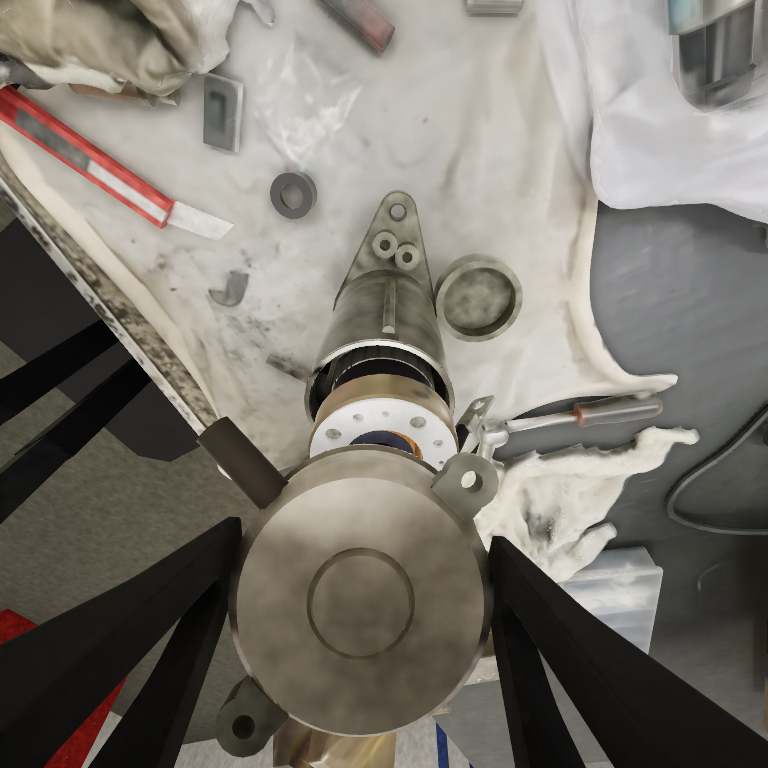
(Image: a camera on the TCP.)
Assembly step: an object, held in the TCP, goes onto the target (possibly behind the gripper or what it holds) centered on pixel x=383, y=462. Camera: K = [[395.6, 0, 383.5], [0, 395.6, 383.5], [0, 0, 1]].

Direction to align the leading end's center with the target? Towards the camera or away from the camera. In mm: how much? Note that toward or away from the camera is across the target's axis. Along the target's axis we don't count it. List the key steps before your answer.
Leading end at [364, 560], target at [383, 462]
Gap along the axis ≈ 31.3 mm
Pushed straight on, it lands at [371, 482]
Its miss has a component of 21.3 px away from the camera
Scale that way ≈ 2.04 px/mm
Offset = 21.3 / 2.04 = 10.4 mm
So: 10.4 mm towards
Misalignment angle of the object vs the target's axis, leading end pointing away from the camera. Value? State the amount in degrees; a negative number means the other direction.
36
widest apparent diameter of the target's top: 149 px
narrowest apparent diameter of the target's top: 111 px
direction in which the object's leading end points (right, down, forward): [-0.02, 0.08, 1.00]
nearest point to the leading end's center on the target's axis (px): [379, 538]
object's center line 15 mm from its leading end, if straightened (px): [360, 611]
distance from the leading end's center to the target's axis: 11.1 mm
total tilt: 36°
